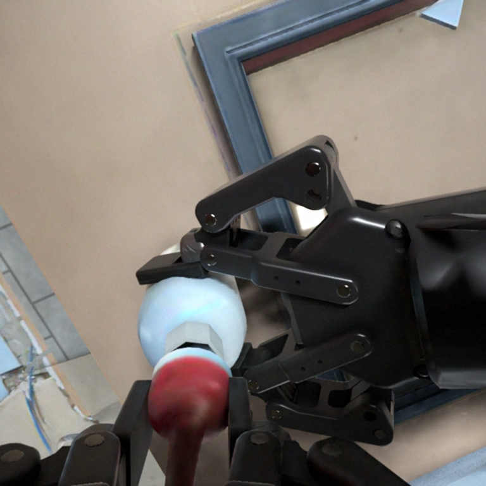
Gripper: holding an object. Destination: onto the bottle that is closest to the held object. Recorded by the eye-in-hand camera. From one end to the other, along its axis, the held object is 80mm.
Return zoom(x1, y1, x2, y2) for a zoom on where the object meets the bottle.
zoom(80, 266, 300, 486)
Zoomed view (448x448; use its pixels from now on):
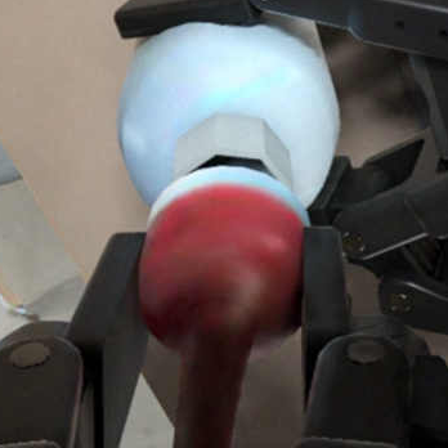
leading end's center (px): (229, 233)
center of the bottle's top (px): (229, 205)
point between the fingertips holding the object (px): (226, 281)
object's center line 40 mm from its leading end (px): (208, 411)
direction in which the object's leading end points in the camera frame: [-0.03, -0.35, 0.94]
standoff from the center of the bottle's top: 6.4 mm
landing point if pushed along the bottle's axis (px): (229, 214)

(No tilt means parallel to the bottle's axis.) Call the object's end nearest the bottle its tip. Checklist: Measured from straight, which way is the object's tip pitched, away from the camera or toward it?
The tip is pitched 4.7° toward the camera.

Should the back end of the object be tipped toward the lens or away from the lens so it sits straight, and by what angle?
Toward the lens, 4.7°

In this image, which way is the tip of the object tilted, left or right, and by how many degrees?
Right, 4.5 degrees

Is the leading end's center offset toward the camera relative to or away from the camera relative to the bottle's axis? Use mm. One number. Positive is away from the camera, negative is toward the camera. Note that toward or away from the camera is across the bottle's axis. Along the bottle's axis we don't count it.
2.1
